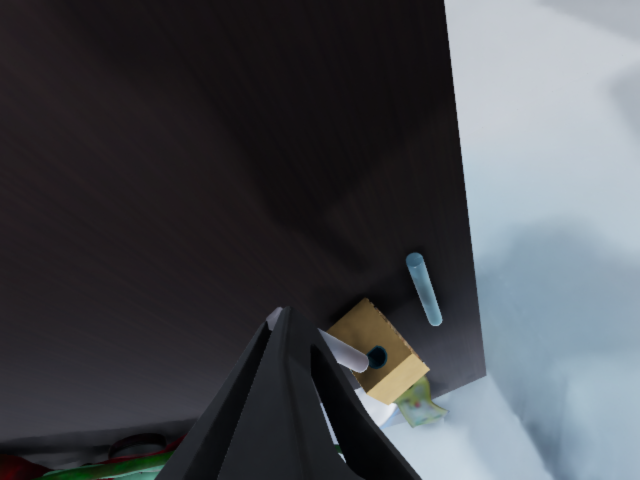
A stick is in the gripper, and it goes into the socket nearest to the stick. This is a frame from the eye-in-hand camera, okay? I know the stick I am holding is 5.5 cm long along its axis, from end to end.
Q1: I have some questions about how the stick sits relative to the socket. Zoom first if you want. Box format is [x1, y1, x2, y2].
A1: [310, 310, 410, 410]
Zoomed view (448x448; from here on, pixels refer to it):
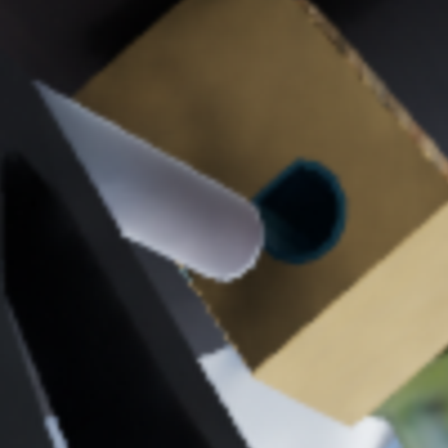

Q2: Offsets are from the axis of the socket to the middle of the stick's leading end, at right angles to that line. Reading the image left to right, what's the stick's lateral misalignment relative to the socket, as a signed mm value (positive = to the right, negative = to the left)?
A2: -2.2 mm

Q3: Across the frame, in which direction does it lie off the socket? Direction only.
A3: left

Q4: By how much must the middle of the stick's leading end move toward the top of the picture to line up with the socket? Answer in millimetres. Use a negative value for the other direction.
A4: 5.9

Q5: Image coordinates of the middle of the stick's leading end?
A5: (227, 237)

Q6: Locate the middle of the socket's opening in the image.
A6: (297, 210)

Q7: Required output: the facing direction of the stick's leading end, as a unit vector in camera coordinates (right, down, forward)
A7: [0.56, 0.48, 0.68]

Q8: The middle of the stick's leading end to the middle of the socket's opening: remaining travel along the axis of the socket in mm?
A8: 13.8 mm

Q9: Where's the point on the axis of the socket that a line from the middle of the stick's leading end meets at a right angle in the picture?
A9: (244, 170)

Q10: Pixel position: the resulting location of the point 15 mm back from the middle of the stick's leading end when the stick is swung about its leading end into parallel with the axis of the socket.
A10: (158, 192)

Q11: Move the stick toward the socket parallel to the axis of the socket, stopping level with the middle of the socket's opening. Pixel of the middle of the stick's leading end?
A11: (282, 273)
